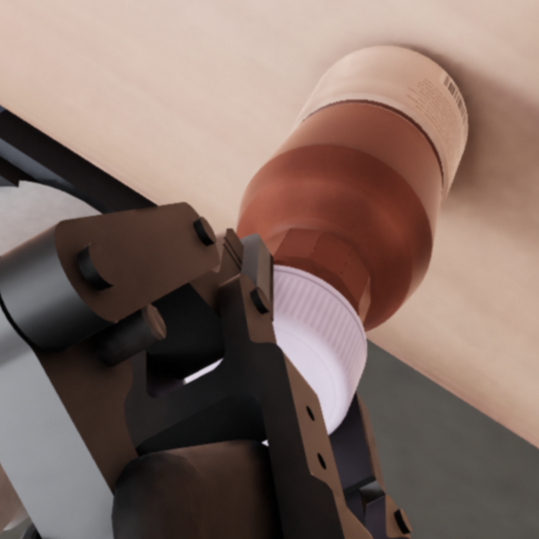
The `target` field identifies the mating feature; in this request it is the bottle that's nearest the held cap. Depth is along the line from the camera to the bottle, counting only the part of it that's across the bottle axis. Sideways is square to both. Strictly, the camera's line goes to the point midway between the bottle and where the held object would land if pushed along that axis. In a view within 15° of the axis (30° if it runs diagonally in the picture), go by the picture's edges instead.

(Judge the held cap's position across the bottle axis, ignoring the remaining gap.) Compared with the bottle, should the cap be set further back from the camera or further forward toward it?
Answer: Further back
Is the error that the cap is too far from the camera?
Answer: No
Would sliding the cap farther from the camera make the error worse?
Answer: No
